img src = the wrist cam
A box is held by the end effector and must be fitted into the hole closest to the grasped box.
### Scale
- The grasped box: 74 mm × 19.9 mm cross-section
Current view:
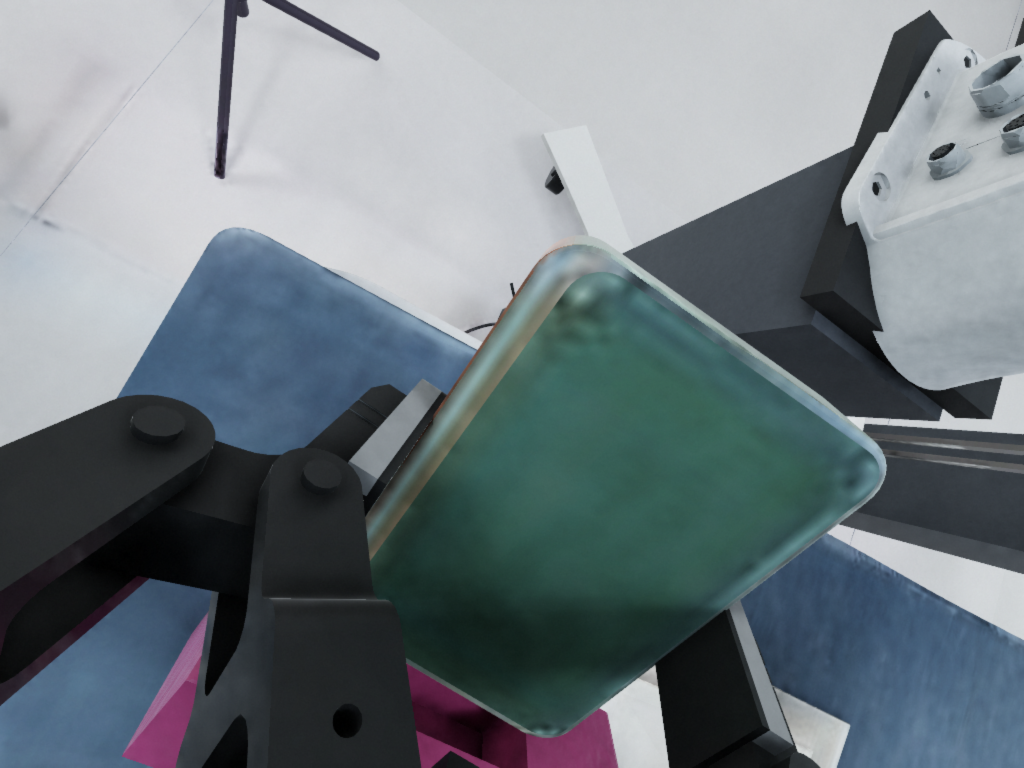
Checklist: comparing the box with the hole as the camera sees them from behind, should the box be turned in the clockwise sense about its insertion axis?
No
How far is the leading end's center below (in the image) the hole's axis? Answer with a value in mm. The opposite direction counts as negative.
-6.5
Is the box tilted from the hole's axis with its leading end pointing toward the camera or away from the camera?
away
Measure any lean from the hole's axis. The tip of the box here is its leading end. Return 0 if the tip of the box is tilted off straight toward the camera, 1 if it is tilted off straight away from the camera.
1
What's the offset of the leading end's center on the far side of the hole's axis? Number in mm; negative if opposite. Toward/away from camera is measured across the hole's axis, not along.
-3.4
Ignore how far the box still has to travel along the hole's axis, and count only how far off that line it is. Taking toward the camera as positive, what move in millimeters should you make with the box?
-3.4 mm
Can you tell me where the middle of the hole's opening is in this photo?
[426, 690]
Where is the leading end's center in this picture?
[441, 645]
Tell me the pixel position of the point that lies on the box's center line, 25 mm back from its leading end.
[489, 593]
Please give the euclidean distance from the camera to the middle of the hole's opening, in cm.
16.3 cm
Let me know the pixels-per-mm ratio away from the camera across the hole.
2.9
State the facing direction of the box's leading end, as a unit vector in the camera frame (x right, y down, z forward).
[-0.55, 0.74, 0.39]
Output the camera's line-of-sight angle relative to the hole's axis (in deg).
43.3°
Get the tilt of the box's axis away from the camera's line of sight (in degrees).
40.1°
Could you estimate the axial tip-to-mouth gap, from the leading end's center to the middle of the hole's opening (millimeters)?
16.7 mm
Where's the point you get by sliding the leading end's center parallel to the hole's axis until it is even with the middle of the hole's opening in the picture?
[406, 676]
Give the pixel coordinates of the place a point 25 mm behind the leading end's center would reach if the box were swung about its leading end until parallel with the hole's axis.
[499, 593]
